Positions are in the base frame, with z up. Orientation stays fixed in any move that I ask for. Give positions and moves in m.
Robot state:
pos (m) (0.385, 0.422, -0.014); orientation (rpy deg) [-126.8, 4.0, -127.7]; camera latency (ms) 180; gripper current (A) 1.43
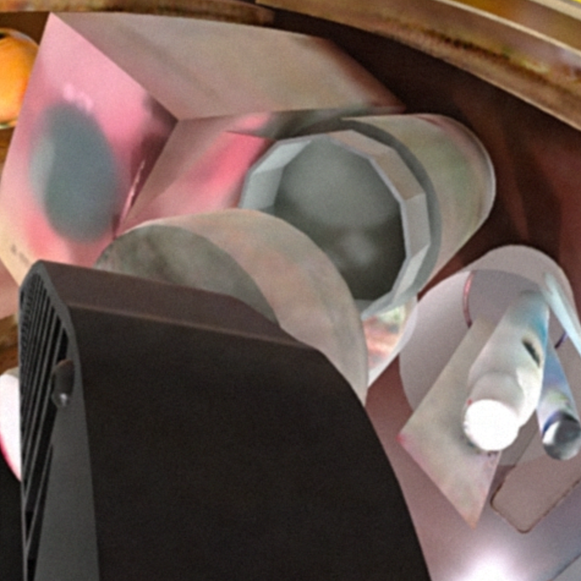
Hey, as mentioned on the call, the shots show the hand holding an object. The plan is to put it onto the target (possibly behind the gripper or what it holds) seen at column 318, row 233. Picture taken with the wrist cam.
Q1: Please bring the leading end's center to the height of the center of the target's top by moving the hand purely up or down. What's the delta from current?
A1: (0.000, 0.000, -0.048)

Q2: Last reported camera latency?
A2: 180 ms

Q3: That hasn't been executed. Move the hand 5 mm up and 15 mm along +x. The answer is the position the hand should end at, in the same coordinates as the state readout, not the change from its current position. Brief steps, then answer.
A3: Now at (0.385, 0.422, -0.014)
Move by (0.015, 0.000, 0.005)
x: 0.385 + 0.015 = 0.400
y: 0.422 + 0.000 = 0.422
z: -0.014 + 0.005 = -0.009
=> (0.400, 0.422, -0.009)
